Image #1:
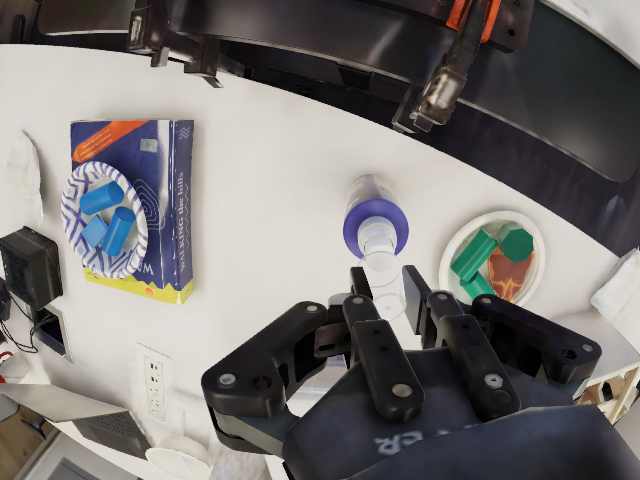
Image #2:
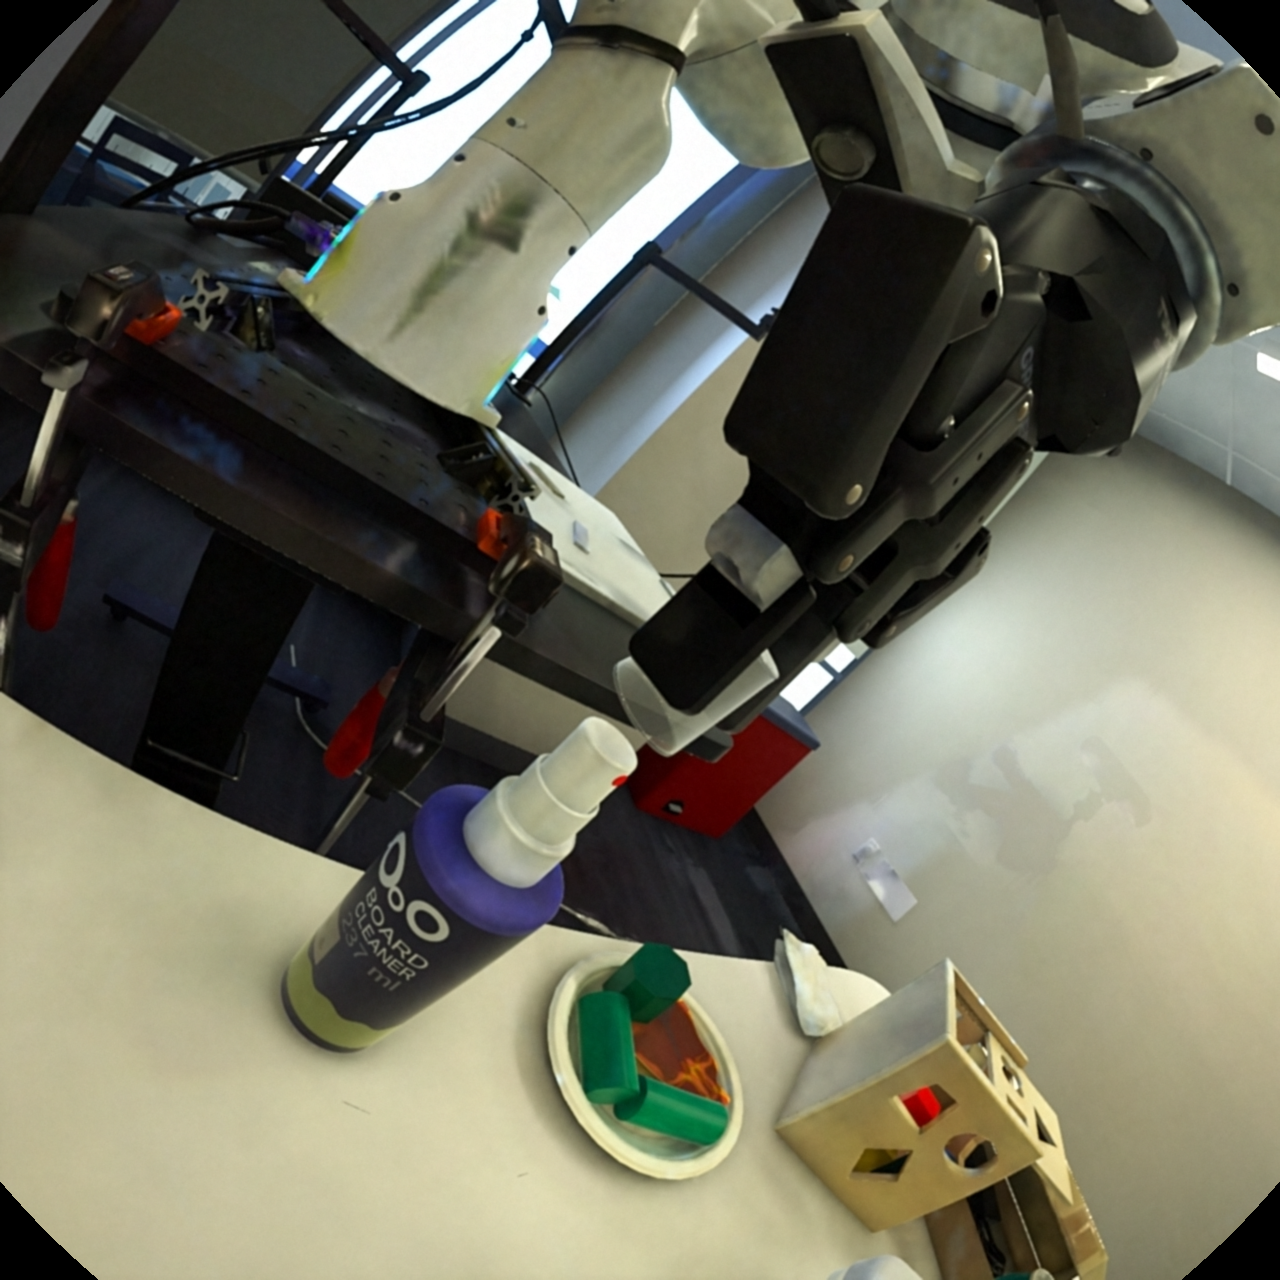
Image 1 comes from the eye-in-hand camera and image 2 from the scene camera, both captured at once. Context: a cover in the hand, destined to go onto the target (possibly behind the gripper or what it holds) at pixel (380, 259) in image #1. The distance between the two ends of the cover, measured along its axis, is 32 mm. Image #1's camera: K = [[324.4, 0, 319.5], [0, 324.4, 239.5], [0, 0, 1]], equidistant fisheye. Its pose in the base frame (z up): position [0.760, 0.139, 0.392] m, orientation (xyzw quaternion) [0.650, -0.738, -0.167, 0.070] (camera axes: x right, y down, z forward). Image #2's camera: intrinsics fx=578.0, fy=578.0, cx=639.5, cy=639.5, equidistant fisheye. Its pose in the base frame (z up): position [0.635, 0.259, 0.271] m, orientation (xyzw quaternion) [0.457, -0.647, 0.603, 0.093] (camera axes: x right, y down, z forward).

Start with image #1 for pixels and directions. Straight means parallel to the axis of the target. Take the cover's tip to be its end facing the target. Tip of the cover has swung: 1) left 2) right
1
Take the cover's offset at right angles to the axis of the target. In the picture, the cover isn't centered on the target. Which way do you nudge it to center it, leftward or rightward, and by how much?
Rightward, 1.8 mm
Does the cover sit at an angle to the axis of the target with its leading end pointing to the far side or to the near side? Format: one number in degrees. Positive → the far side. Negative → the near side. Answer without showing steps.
-13
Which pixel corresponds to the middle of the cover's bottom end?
x=378, y=269
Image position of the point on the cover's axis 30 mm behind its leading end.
x=387, y=306
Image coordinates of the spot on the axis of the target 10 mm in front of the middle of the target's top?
x=381, y=266
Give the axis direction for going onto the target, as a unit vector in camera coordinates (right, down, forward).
[0.11, -0.34, 0.93]
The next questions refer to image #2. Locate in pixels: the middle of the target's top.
x=612, y=742
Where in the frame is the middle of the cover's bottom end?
x=645, y=708
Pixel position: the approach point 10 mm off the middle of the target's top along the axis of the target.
x=639, y=716
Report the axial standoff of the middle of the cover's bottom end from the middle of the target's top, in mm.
13.1 mm
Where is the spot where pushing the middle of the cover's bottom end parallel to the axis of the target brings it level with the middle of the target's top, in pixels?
x=609, y=743
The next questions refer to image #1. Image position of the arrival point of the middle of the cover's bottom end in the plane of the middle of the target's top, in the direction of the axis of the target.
x=377, y=260
